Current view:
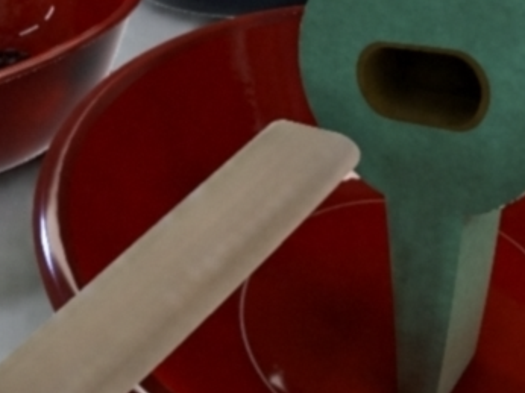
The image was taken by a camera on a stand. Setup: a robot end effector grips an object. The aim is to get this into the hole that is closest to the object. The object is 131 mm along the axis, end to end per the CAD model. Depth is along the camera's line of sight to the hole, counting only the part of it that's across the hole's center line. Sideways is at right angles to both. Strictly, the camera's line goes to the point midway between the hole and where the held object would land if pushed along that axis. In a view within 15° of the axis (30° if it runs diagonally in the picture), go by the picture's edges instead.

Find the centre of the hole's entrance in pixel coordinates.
(420,86)
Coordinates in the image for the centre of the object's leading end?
(317,138)
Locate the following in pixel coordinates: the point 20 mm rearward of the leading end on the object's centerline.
(196,250)
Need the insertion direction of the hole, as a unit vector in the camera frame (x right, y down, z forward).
[0.65, -0.46, 0.60]
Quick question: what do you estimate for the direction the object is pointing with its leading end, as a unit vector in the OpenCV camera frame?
[0.67, -0.58, 0.47]
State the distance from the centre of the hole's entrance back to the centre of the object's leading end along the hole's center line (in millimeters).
21.8
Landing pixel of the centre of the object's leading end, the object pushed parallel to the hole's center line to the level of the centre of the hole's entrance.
(401,75)
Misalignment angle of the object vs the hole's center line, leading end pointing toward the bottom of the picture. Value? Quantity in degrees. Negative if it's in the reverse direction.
-5
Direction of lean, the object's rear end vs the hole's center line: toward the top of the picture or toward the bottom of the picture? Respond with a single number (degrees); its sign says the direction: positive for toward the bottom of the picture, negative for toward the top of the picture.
5
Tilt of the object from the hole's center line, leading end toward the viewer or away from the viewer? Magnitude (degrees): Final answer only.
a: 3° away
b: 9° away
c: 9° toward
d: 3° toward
c
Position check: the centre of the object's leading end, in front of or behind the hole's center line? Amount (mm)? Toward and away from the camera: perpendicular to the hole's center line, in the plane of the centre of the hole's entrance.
1.3 mm behind
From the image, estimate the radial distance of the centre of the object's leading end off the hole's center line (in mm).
3.1
